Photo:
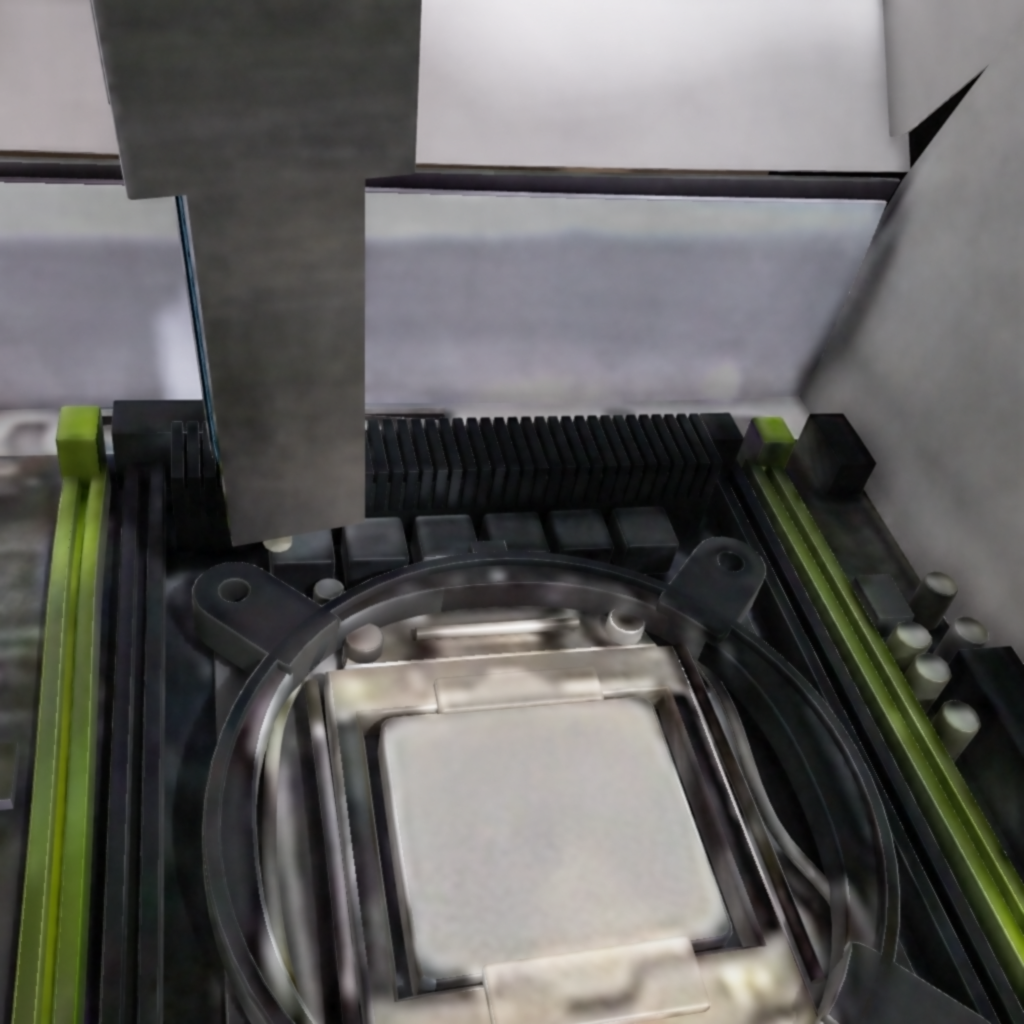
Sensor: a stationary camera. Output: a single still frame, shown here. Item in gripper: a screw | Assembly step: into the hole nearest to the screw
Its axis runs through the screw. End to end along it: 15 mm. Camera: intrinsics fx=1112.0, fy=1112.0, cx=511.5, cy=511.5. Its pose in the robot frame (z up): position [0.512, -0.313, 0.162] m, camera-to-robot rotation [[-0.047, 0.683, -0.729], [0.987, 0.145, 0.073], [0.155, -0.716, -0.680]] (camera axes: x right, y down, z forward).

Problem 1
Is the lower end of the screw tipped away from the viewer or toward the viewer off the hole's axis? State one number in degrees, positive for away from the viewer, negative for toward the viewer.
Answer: 0.5
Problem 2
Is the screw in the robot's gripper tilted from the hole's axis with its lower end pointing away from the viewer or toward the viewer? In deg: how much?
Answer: away, 0.5 degrees
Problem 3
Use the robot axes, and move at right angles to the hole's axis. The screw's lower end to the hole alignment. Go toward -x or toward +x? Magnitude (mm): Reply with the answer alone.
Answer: +x, 0.9 mm
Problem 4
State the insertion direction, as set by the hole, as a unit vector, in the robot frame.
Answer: [0.00, 0.00, -1.00]
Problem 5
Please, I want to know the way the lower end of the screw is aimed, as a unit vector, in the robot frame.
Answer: [-0.01, 0.00, -1.00]
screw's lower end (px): (277, 543)
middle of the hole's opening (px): (234, 590)
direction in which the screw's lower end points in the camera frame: [-0.16, 0.71, 0.69]
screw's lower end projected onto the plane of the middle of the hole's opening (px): (276, 591)
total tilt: 0.5 degrees
